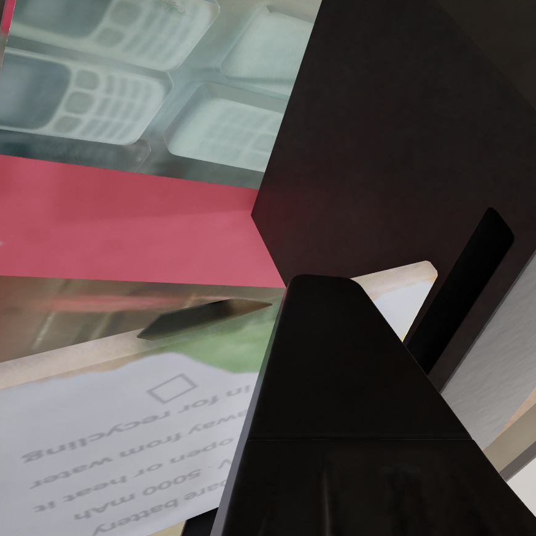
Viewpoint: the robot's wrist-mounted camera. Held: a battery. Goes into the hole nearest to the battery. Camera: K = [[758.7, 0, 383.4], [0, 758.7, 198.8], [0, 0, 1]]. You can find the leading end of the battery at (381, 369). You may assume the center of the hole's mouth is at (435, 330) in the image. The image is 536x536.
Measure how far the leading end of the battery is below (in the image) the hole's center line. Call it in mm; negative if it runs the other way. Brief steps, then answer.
Leading end at (381, 369), hole at (435, 330)
Gap along the axis ≈ 13.4 mm
Pushed straight in, it lands at (434, 356)
Its miss has a component of 25.5 px toward the bottom of the picture
Scale that way ≈ 4.9 px/mm
Offset = 25.5 / 4.9 = 5.2 mm
Answer: 5.2

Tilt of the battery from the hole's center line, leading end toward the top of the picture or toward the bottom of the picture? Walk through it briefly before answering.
Leading end at (381, 369)
50 mm back along its center line: (132, 451)
If it were straight, that would be at (125, 429)
The difference has a component of 23.3 px toward the bottom of the picture
At about 6.4 px/mm, that's 23.3 / 6.4 = 3.6 mm
Its rear end leans asin(3.6 / 50) = 4° that way, so its leading end points toward the top of the picture
Answer: up

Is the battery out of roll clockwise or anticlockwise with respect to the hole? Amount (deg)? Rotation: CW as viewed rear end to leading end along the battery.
anticlockwise, 1 degree

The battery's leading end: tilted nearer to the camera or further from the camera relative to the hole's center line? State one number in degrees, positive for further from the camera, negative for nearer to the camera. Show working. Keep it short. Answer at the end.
Leading end at (381, 369)
50 mm back along its center line: (132, 451)
If it were straight, that would be at (125, 429)
The difference has a component of 2.5 px nearer to the camera
At about 1.55 px/mm, that's 2.5 / 1.55 = 1.6 mm
Its rear end leans asin(1.6 / 50) = 2° that way, so its leading end points further from the camera
Answer: 2

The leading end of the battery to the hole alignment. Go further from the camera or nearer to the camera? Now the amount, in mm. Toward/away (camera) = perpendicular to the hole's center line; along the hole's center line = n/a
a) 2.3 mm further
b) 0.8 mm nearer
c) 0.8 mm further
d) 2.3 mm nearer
d

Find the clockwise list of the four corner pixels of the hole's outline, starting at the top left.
(490, 203), (516, 237), (390, 433), (373, 401)

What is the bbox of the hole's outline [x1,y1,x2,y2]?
[373, 203, 516, 433]

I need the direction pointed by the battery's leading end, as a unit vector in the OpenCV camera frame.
[0.79, -0.13, 0.59]
